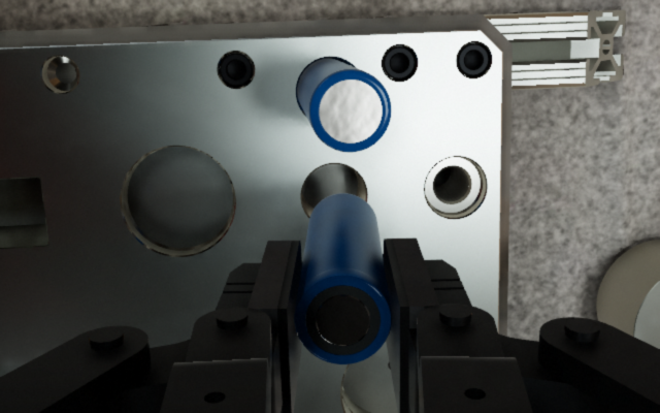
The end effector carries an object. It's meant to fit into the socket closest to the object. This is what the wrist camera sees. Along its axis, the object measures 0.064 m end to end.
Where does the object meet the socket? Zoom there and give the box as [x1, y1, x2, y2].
[250, 120, 460, 330]
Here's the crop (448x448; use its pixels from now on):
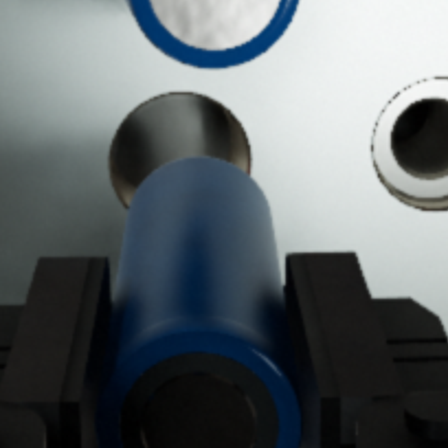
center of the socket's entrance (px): [180, 162]
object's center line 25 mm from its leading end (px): [199, 288]
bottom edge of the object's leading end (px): [199, 294]
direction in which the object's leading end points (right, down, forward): [0.02, -0.25, 0.97]
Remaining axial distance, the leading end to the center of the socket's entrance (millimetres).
Unclear from nearly end-on: roughly 3 to 26 mm. A side view would help.
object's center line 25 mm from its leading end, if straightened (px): [224, 282]
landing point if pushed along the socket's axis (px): [184, 190]
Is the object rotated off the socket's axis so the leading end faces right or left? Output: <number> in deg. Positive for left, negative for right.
-6
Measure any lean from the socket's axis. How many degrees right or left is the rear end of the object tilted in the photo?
6° left.
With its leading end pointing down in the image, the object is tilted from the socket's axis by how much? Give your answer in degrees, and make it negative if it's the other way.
-1
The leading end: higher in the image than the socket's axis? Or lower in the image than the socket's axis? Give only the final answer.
lower
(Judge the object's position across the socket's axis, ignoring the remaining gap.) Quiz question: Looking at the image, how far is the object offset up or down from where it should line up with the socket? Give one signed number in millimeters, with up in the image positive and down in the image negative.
-3.9 mm
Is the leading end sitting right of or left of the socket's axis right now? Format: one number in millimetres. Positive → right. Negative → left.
0.5
